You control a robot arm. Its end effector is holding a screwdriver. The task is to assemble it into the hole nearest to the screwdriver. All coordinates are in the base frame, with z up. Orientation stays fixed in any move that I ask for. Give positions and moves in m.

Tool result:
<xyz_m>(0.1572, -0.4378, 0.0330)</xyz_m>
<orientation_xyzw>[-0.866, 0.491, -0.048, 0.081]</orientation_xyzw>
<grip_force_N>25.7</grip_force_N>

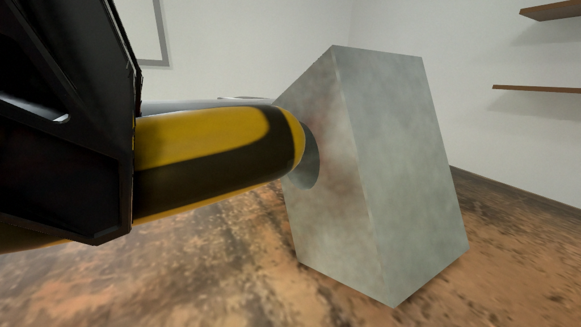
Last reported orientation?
[-0.866, 0.491, -0.048, 0.081]
